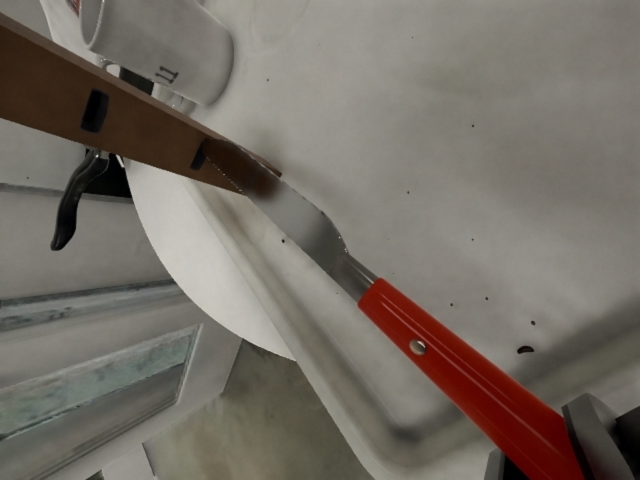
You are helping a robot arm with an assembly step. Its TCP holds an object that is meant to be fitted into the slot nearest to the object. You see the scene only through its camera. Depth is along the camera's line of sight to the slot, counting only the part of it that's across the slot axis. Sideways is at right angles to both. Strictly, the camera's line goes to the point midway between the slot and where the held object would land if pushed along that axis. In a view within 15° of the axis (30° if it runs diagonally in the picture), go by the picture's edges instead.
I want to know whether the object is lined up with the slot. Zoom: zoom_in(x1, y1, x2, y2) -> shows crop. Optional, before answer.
zoom_in(160, 80, 280, 200)
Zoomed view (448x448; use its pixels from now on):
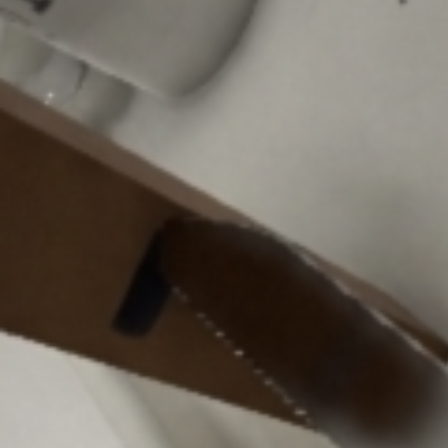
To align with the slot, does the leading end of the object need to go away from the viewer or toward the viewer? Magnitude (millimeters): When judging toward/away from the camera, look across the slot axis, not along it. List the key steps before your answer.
Leading end at (166, 228), slot at (152, 286)
Gap along the axis ≈ 1.1 mm
Pushed straight in, it lands at (163, 225)
Its miss has a component of 37.6 px toward the viewer
Scale that way ≈ 6.5 px/mm
Offset = 37.6 / 6.5 = 5.8 mm
So: away, 5.8 mm
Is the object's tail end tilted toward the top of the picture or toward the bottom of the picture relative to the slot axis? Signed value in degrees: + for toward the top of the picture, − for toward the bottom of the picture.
2
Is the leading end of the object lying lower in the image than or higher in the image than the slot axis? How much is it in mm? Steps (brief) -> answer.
Leading end at (166, 228), slot at (152, 286)
Gap along the axis ≈ 1.1 mm
Pushed straight in, it lands at (163, 225)
Its miss has a component of 51.1 px toward the top of the picture
Scale that way ≈ 6.26 px/mm
Offset = 51.1 / 6.26 = 8.2 mm
So: higher, 8.2 mm
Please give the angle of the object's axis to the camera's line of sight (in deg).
30°
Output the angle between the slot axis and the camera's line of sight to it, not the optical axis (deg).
31°
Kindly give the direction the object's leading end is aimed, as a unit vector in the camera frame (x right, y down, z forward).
[-0.69, -0.59, 0.42]
